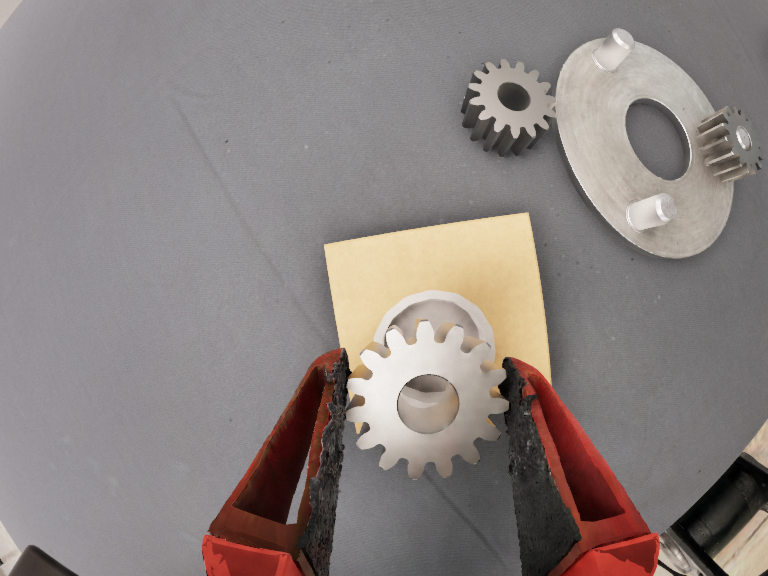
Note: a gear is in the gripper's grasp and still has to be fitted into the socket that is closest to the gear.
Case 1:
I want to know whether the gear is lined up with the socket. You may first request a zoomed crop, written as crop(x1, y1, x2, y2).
crop(250, 200, 510, 460)
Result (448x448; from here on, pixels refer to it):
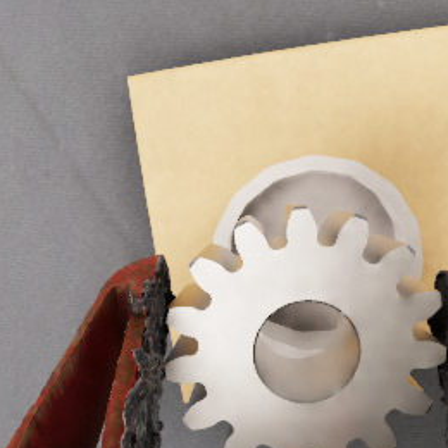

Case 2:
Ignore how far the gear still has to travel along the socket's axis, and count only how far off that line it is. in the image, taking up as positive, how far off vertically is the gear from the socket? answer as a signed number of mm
-4 mm

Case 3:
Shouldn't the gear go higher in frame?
Yes

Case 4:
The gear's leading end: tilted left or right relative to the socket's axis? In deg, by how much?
1.0 degrees left

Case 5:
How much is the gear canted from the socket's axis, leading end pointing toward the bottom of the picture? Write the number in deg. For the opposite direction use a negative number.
4.6

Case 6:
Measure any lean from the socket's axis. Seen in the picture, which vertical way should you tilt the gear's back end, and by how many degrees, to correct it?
Down, 4.6°

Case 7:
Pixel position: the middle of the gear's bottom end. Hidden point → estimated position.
[297, 318]

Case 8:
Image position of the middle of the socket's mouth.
[318, 262]

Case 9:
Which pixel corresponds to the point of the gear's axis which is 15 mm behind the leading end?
[302, 337]

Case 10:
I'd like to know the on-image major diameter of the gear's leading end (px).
228

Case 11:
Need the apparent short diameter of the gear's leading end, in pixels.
219

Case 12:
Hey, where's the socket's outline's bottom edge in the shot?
[316, 350]

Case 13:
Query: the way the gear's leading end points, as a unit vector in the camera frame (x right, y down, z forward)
[0.05, 0.07, 1.00]

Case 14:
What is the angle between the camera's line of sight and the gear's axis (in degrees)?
11.8

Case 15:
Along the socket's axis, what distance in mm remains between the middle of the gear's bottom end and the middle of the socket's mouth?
Can't tell exactly from nearly end-on: roughly 31 to 47 mm. A look from the side would help.

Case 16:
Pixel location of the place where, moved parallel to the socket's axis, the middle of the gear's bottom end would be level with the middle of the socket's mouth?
[291, 278]

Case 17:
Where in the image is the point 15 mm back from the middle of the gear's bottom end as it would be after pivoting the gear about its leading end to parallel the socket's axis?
[300, 344]
